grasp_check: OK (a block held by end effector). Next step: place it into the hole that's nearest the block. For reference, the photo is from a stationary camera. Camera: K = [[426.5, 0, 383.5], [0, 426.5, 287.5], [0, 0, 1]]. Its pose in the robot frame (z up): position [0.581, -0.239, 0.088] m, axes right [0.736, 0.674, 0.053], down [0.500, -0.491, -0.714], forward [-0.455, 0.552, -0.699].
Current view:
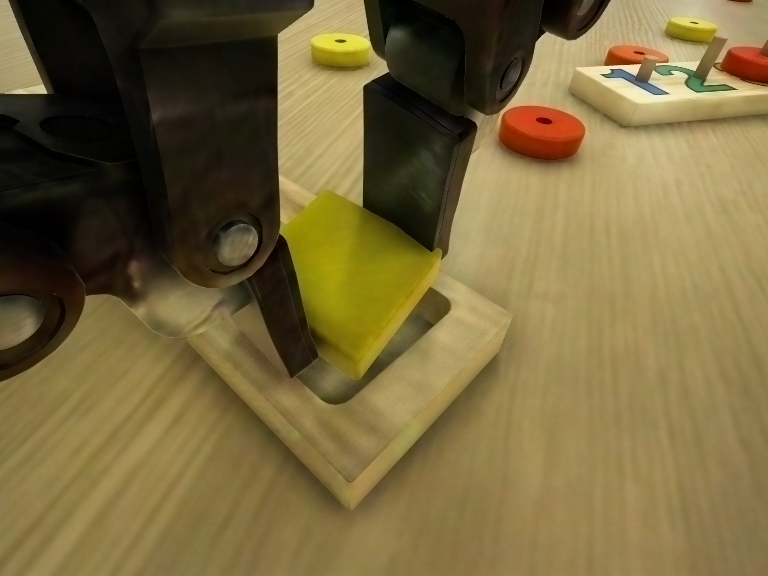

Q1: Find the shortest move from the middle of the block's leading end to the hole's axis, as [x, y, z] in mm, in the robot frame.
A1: [-0.4, -0.2, 0.0]

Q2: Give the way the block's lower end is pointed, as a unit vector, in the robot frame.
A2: [-0.14, 0.16, -0.98]

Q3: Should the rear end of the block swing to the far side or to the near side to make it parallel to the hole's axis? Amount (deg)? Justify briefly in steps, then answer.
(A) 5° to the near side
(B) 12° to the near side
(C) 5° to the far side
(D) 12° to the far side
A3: If it were straight, the block would be seen about 45° from end-on
It's seen about 33° from end-on
Its rear end leans 45 - 33 = 12° to the near side, so its lower end points to the far side
So: D

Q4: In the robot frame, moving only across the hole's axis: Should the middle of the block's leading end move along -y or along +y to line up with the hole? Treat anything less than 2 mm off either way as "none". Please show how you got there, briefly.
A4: Move right ≈ -0.4 mm, along [0.67, 0.74, 0.00]
Move to the far side ≈ 0.2 mm, along [-0.74, 0.67, 0.00]
y: -0.4 × 0.74 + 0.2 × 0.67 = -0.2 mm
So: none

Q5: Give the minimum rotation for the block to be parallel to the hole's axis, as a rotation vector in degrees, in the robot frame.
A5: [-9, -8, 0]

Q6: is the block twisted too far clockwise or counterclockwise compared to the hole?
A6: counterclockwise

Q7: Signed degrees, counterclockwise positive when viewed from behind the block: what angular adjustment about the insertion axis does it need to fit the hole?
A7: -9

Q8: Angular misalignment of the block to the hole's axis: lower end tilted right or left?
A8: right

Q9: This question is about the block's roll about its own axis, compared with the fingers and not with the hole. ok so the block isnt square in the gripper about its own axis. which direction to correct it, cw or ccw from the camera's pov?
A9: cw

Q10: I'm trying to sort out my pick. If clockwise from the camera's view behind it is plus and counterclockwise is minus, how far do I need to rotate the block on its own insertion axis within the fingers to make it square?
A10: 12°
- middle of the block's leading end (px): (341, 290)
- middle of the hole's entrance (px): (340, 304)
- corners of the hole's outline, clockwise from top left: (218, 304), (344, 232), (457, 304), (334, 412)
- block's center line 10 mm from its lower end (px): (339, 264)
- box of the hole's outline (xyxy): [218, 232, 457, 412]
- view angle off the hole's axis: 43°
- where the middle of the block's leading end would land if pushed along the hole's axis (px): (342, 304)
